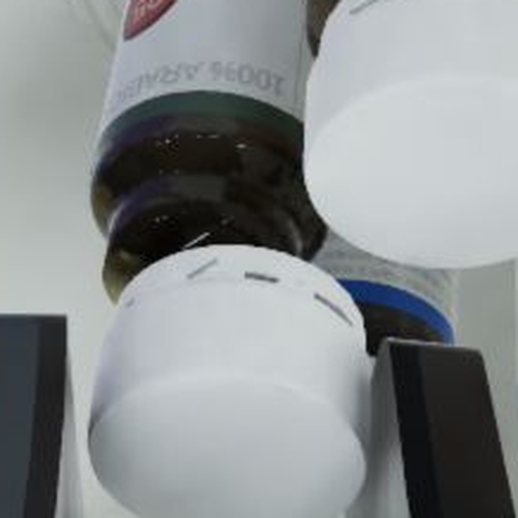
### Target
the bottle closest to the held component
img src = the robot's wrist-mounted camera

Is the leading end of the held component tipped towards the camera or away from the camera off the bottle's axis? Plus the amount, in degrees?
8° away
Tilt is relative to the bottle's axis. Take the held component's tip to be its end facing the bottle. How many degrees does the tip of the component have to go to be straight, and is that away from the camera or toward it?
8°, toward the camera
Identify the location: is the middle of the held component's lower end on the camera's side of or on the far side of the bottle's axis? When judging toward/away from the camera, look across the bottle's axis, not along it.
Camera's side
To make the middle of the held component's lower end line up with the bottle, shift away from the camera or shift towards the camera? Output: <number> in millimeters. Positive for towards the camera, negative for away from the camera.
-11.4
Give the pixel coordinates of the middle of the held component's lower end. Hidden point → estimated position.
(238, 334)
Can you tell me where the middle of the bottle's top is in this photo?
(198, 288)
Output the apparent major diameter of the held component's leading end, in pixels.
252
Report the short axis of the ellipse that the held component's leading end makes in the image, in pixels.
170
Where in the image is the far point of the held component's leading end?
(225, 414)
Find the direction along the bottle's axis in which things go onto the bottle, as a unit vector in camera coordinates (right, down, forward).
[0.13, -0.82, 0.56]
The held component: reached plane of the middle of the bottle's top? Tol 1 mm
No
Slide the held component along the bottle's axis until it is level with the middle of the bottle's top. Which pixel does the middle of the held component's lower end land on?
(252, 216)
